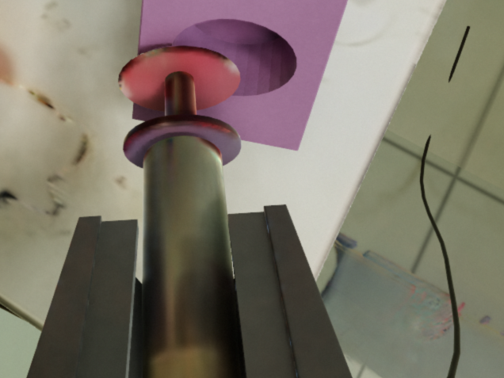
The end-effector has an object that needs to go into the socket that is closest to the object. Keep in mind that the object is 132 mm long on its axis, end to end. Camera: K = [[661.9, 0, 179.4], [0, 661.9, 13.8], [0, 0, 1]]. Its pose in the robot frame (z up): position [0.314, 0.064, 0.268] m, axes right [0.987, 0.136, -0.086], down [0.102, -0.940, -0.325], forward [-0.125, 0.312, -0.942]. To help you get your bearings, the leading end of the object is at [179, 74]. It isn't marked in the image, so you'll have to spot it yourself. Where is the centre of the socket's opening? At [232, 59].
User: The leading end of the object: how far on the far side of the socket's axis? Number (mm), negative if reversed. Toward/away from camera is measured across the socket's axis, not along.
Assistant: 7
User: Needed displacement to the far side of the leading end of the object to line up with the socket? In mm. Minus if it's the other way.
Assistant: -7
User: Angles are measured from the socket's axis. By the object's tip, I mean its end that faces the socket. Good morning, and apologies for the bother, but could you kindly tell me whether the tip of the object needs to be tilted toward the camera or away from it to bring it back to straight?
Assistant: Away
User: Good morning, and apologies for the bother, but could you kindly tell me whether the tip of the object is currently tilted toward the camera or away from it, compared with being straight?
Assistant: Toward
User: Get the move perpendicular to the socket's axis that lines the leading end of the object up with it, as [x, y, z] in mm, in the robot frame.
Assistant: [14.6, 3.0, 4.6]
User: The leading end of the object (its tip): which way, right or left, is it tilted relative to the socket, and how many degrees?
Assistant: Left, 12°
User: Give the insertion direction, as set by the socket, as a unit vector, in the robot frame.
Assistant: [0.00, 0.84, -0.55]
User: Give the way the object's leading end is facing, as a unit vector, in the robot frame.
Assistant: [-0.19, 0.86, -0.48]
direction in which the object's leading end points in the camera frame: [-0.03, -0.67, 0.74]
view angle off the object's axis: 47°
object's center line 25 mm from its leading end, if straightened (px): [163, 142]
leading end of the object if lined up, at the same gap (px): [231, 66]
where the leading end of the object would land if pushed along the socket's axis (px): [180, 68]
